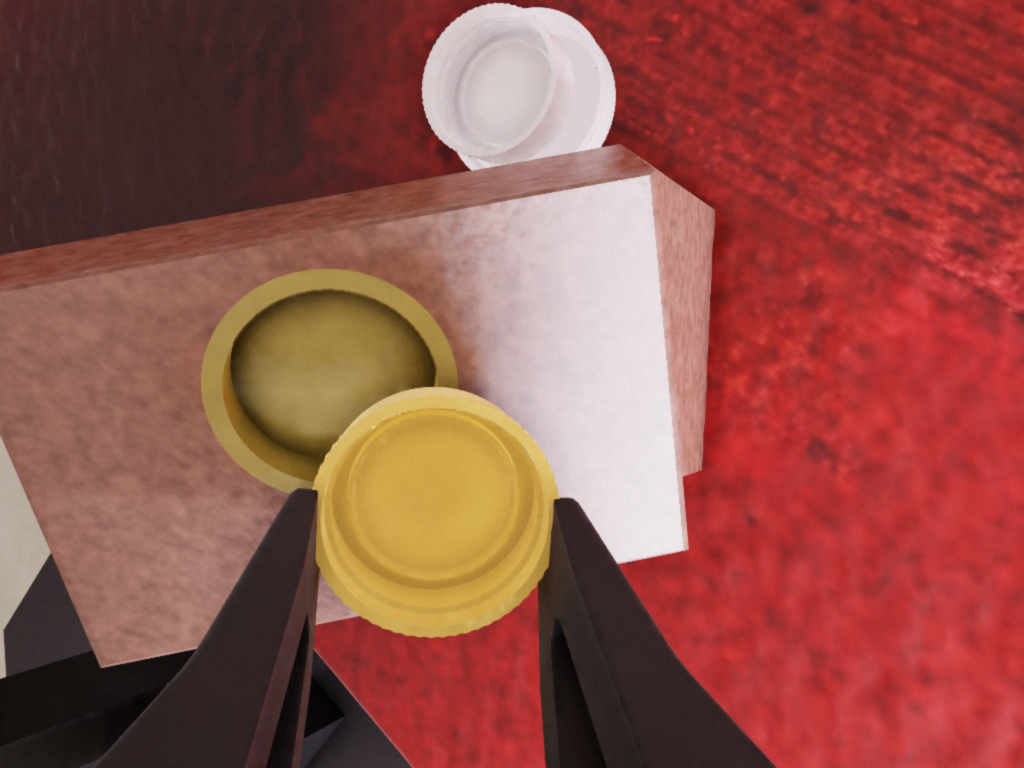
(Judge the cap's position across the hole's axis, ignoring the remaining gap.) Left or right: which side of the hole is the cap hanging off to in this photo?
right
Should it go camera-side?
Yes.
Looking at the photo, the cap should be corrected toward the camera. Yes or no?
Yes
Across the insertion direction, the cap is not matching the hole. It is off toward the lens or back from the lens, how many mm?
Back from the lens, 7 mm.
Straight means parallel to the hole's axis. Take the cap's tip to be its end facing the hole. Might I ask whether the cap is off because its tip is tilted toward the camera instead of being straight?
No
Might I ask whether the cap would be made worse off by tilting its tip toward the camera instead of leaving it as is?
No
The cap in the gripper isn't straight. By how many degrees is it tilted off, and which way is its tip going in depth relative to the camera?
13°, tip away from the camera
